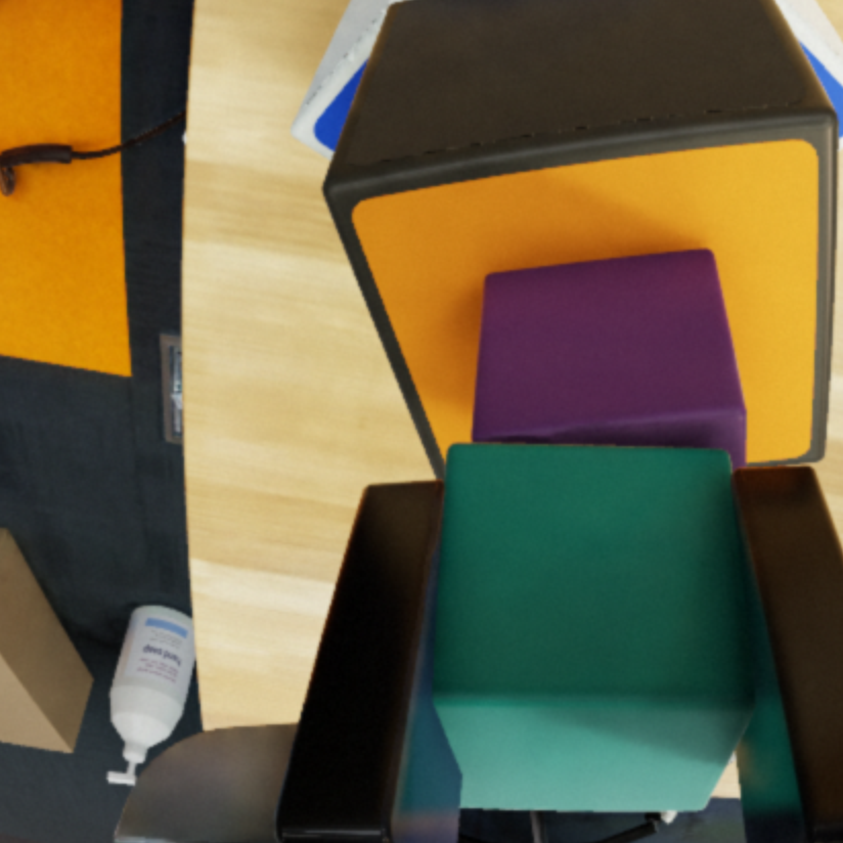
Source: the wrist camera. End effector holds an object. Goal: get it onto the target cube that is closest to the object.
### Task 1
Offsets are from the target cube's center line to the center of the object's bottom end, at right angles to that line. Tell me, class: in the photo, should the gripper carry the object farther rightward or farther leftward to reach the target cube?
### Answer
It should carry it farther rightward.
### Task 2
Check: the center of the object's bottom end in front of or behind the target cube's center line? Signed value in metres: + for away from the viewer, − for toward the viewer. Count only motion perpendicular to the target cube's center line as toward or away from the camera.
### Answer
+0.0002
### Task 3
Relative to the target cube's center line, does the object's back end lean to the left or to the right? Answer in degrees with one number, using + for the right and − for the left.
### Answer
-1
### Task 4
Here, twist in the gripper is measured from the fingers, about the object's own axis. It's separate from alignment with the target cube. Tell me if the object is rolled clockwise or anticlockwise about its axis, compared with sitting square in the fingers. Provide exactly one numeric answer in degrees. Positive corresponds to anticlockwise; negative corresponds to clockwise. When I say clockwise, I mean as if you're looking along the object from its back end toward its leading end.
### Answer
-5
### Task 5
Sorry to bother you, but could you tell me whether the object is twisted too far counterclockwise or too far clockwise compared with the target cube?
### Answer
Clockwise
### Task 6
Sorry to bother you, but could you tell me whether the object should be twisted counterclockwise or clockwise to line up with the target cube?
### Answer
Counterclockwise
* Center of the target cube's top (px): (620, 511)
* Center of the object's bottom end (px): (582, 525)
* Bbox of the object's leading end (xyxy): [446, 437, 731, 594]
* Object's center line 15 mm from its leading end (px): (583, 660)
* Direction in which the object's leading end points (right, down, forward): [0.03, -0.79, 0.61]
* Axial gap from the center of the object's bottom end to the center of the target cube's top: 0.0013 m
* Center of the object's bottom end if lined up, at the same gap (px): (621, 522)
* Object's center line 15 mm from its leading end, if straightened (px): (585, 658)
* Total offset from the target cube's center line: 0.0038 m
